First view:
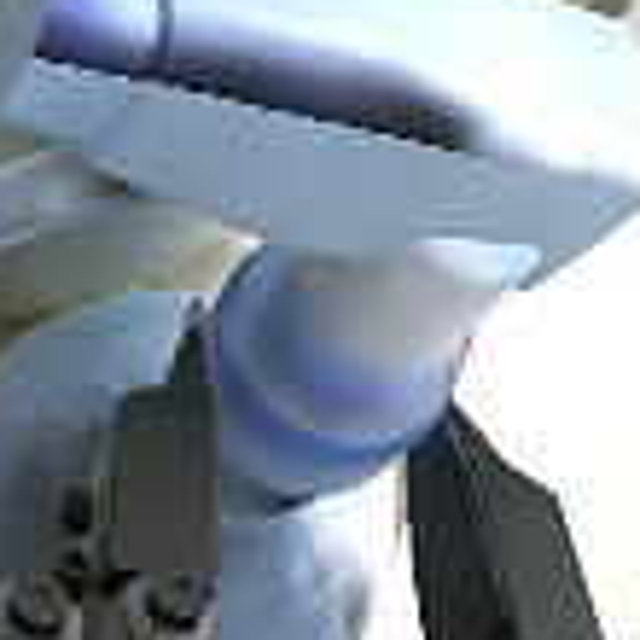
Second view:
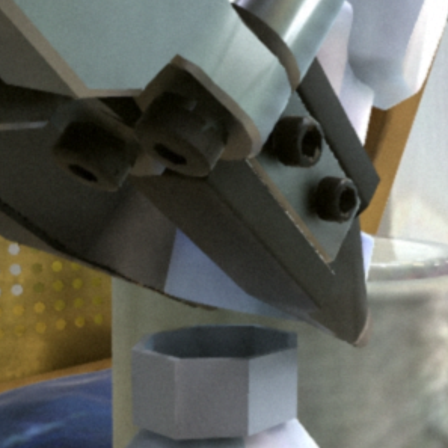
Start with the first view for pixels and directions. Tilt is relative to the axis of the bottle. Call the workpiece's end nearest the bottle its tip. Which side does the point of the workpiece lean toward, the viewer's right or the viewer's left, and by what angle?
The viewer's left, 6°
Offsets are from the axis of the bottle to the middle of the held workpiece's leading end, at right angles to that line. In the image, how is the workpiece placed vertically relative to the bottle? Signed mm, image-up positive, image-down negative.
+5.3 mm
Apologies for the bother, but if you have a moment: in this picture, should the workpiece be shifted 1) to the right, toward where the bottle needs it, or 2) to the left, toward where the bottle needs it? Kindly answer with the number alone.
2
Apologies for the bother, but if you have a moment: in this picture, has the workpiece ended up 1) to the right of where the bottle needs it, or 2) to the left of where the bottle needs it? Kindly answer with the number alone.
1
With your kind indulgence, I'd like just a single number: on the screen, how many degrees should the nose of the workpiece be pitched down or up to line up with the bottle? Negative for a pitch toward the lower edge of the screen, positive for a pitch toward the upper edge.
+11°
